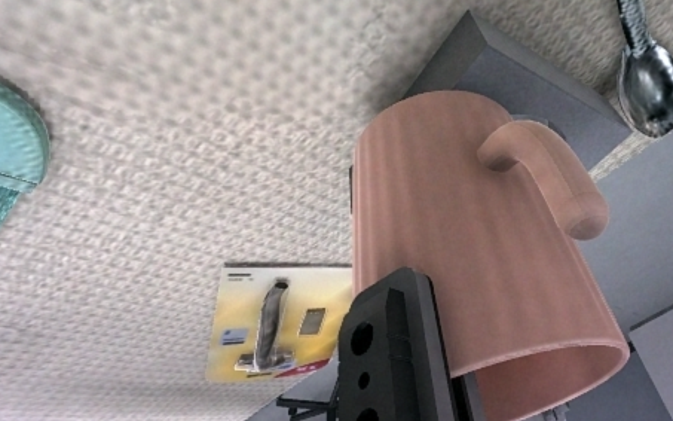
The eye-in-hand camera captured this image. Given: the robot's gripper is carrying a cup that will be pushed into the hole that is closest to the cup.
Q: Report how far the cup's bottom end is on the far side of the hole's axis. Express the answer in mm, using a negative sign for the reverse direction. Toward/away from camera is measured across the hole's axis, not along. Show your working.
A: Leading end at (438, 153), hole at (497, 172)
Gap along the axis ≈ 1.1 mm
Pushed straight in, it lands at (437, 151)
Its miss has a component of 39.8 px toward the camera
Scale that way ≈ 1.34 px/mm
Offset = 39.8 / 1.34 = 29.7 mm
So: -29.7
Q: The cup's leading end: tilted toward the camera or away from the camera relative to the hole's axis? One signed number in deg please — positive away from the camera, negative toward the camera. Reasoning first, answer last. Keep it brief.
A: If it were straight, the cup would be seen about 47° from end-on
It's seen about 48° from end-on
Its rear end leans 48 - 47 = 1° away from the camera, so its leading end points toward the camera
So: -1
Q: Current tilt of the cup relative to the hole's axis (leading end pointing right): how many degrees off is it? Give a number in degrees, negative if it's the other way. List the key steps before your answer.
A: Leading end at (438, 153)
50 mm back along its center line: (462, 252)
If it were straight, that would be at (465, 250)
The difference has a component of 3.6 px left
At about 2.75 px/mm, that's 3.6 / 2.75 = 1.3 mm
Its rear end leans asin(1.3 / 50) = 1° that way, so its leading end points right
So: 1
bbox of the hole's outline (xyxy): [423, 114, 567, 218]
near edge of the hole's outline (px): (483, 120)
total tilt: 2 deg
